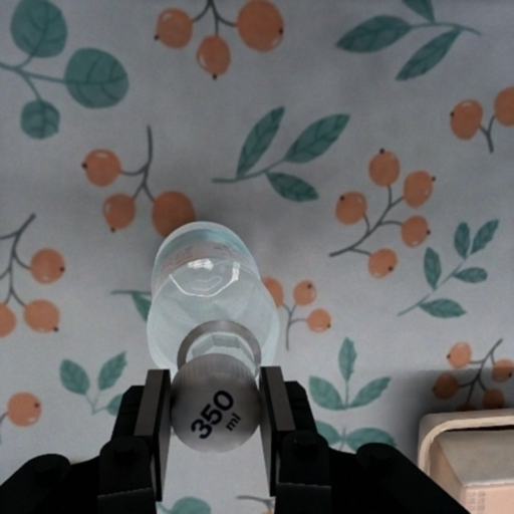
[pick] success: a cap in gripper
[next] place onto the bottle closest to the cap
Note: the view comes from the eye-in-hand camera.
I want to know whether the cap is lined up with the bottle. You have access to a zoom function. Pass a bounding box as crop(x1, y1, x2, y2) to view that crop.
crop(140, 310, 300, 470)
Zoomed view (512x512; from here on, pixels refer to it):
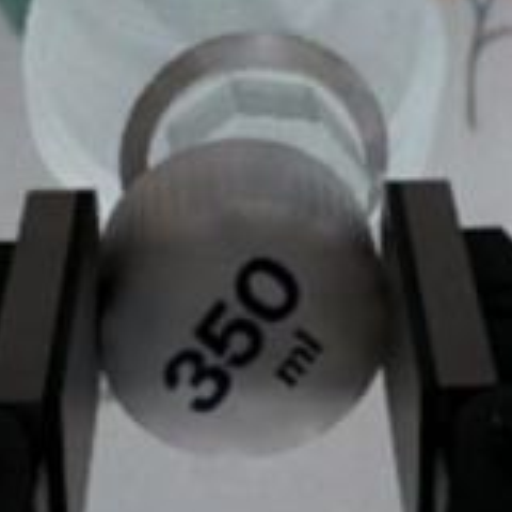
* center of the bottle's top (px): (264, 213)
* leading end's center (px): (236, 263)
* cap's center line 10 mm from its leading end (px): (242, 313)
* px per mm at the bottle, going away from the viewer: 8.2
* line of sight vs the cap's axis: 30°
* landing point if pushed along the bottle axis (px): (230, 221)
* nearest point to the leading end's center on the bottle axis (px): (271, 254)
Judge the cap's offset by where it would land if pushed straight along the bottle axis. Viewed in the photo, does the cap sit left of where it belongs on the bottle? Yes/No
Yes
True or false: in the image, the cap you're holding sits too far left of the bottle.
True
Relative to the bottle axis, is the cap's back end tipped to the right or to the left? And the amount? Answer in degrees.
0°
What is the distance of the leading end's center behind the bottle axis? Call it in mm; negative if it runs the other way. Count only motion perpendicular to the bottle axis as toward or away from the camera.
0
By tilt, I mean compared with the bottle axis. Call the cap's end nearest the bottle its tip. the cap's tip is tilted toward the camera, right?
yes
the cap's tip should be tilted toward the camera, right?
no
